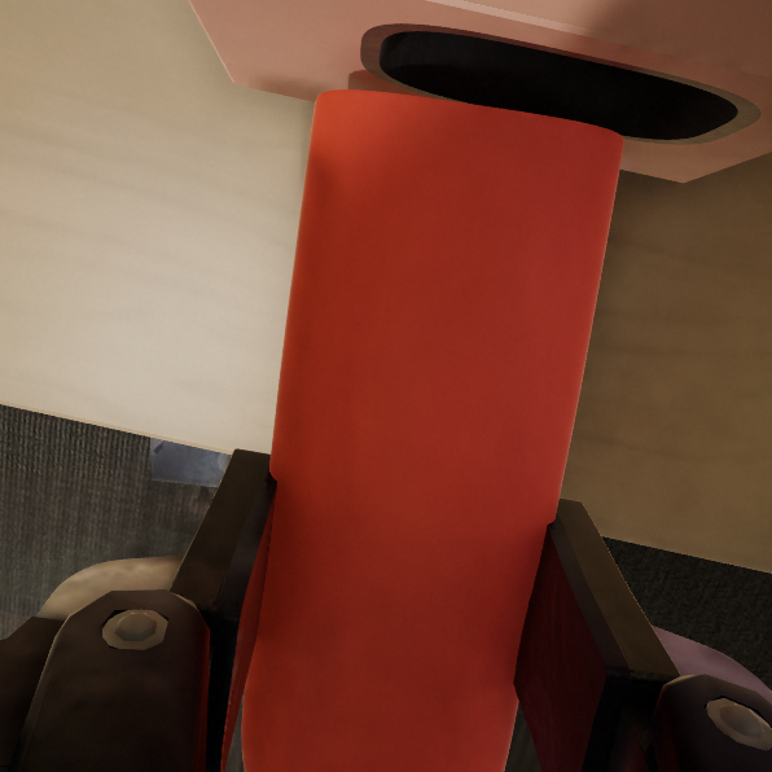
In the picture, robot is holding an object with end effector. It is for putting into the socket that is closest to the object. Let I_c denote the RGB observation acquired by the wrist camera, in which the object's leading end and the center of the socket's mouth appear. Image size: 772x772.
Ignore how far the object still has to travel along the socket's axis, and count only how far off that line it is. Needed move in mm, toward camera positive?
4.2 mm

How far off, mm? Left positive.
9.4 mm

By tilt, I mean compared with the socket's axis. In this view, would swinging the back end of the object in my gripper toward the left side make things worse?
No
